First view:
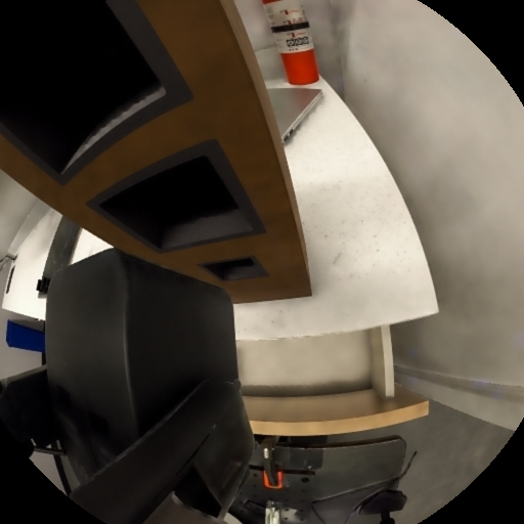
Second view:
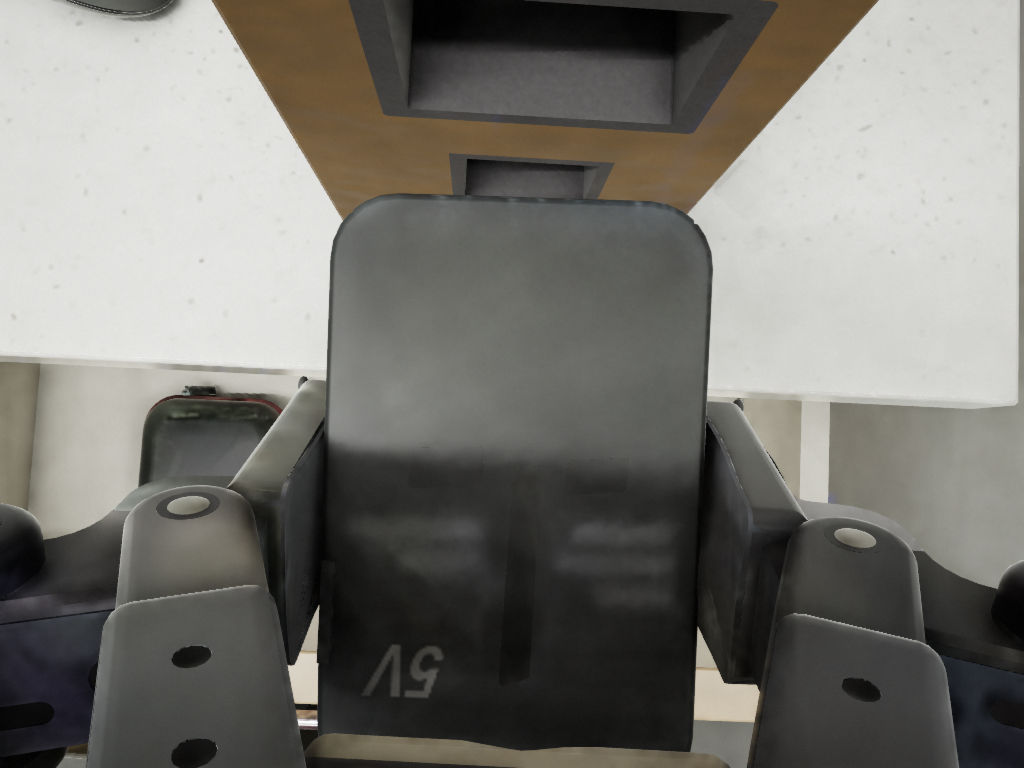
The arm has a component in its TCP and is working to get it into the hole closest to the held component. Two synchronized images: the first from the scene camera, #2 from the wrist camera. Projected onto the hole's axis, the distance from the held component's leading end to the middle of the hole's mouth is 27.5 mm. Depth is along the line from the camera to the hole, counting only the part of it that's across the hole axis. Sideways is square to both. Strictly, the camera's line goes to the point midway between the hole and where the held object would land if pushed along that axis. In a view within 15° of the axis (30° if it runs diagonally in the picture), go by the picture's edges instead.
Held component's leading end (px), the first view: (134, 278)
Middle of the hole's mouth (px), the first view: (174, 216)
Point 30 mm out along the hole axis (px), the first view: (162, 294)
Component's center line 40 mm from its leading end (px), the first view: (140, 412)
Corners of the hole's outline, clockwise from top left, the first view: (97, 205), (206, 154), (253, 230), (160, 249)
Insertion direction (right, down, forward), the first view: [-0.04, -0.92, 0.39]
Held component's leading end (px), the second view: (524, 218)
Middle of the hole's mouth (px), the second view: (548, 68)
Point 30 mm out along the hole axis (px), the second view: (540, 252)
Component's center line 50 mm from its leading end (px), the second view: (511, 558)
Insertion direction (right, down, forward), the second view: [0.05, -1.00, 0.07]
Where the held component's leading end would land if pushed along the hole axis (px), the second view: (532, 36)
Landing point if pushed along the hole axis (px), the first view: (151, 203)

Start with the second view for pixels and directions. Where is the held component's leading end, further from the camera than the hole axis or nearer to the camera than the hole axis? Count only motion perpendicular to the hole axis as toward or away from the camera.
Nearer

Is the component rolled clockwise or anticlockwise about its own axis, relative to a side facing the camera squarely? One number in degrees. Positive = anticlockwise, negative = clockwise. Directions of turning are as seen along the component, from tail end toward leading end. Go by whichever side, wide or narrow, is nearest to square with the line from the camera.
-0.9

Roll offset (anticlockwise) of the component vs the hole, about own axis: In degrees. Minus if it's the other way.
1.5

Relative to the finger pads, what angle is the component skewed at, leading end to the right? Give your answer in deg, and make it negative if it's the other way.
-0.8

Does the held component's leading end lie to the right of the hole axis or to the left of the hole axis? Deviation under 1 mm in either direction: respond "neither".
Left

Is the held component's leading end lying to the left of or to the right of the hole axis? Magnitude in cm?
Left, 0.3 cm

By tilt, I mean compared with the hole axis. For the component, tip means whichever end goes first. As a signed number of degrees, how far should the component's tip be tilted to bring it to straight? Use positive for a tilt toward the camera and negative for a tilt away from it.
-6.1°
